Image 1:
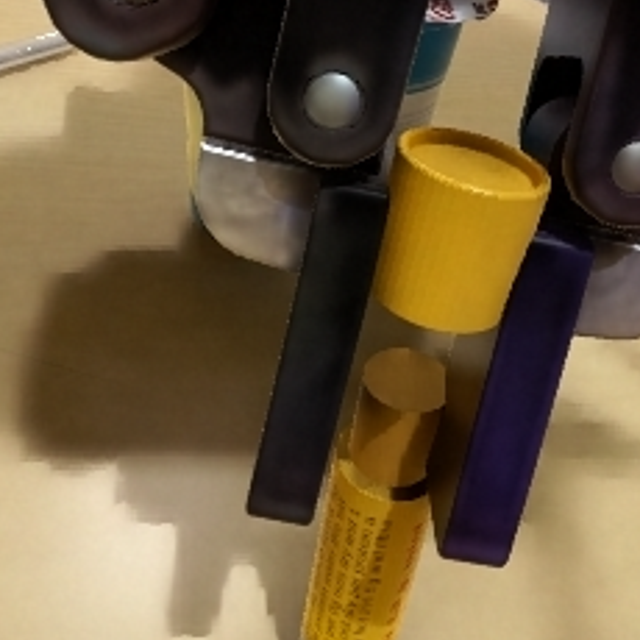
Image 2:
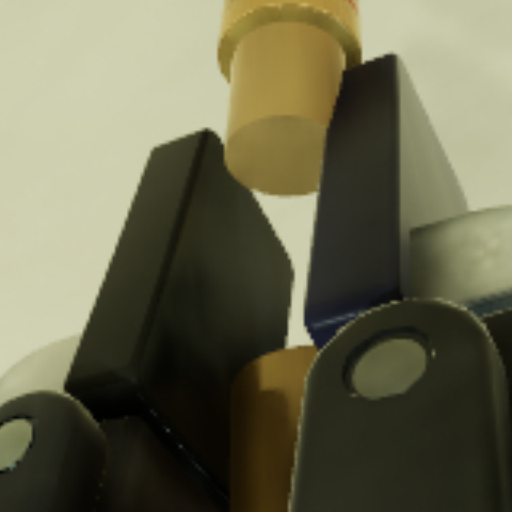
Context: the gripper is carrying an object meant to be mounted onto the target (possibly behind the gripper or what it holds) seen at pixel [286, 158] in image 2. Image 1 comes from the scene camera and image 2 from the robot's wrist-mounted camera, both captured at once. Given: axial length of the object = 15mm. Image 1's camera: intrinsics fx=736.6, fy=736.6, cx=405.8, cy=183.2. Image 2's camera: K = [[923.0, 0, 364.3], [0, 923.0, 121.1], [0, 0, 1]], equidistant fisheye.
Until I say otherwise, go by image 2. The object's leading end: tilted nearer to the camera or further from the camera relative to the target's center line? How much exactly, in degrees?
Further, 4 deg
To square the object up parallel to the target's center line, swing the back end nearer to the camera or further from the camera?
Further
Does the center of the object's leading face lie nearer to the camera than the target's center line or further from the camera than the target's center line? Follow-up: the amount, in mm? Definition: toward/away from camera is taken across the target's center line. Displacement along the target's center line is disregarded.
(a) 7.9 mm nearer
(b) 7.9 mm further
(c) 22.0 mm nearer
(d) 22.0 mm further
b
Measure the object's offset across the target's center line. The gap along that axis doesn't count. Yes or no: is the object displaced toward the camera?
No
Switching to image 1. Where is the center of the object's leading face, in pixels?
(434, 289)
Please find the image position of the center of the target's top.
(408, 378)
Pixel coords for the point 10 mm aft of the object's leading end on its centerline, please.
(460, 206)
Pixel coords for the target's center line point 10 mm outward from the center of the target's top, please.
(423, 315)
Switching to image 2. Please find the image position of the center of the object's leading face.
(318, 388)
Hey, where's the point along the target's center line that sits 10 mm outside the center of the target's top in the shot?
(283, 246)
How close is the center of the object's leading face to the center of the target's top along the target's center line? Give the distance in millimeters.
19.7 mm
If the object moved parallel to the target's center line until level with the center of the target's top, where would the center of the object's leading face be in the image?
(317, 210)
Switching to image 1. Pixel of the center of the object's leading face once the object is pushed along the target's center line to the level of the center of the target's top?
(401, 428)
